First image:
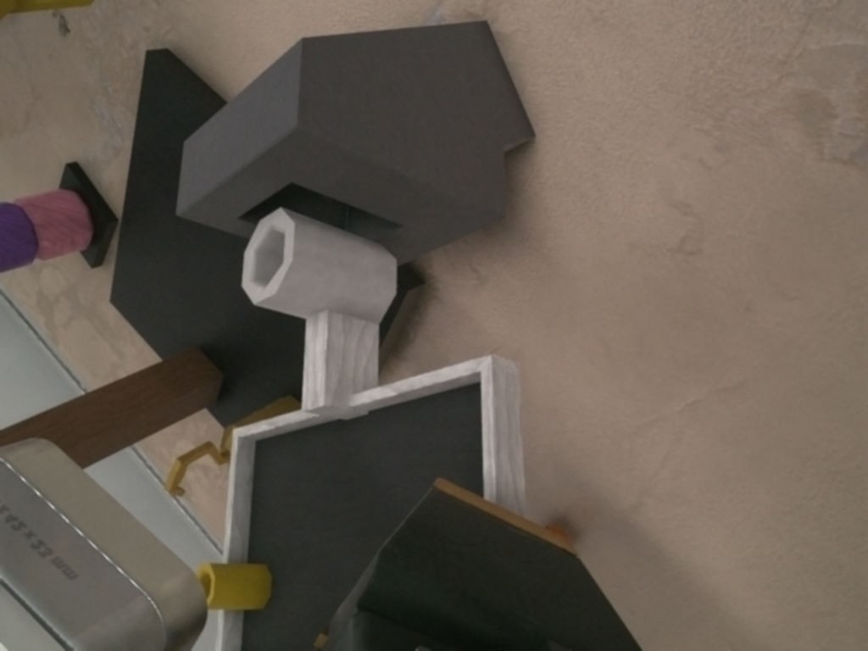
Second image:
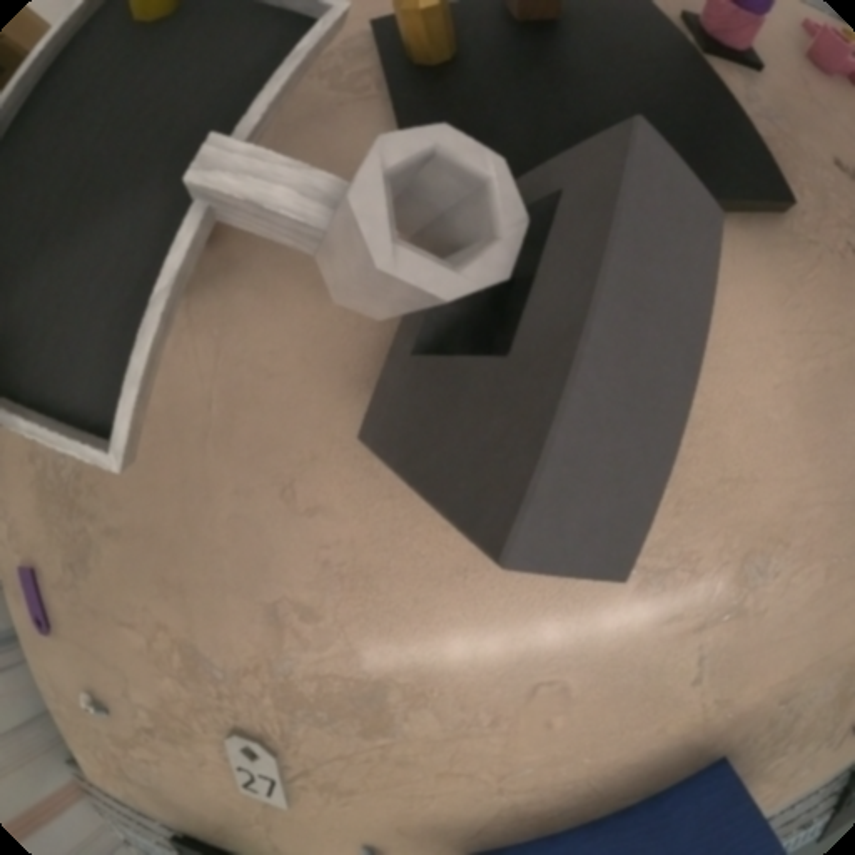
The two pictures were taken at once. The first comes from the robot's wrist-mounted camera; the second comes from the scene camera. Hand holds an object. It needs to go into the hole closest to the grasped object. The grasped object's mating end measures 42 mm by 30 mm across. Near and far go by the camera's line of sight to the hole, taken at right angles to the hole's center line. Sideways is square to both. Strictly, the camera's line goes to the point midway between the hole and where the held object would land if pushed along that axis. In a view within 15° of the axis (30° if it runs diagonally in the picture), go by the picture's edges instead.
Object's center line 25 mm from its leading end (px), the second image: [361, 217]

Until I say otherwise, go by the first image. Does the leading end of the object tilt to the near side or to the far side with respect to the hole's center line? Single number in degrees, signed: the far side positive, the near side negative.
0
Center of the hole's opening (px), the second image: [473, 283]
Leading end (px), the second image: [465, 268]
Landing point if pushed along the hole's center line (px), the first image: [322, 228]
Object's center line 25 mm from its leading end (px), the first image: [319, 300]
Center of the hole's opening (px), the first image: [321, 222]
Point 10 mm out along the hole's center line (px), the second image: [432, 261]
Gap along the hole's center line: 1.7 mm

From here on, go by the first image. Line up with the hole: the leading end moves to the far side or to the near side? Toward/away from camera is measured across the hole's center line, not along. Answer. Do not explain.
Near side

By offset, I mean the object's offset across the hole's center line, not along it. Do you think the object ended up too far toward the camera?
No
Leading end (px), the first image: [322, 232]
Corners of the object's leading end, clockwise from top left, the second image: [439, 257], [532, 213], [507, 286], [419, 308]
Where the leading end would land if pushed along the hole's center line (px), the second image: [472, 271]
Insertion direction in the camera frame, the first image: [0.00, -0.95, 0.32]
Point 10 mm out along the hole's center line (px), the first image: [319, 249]
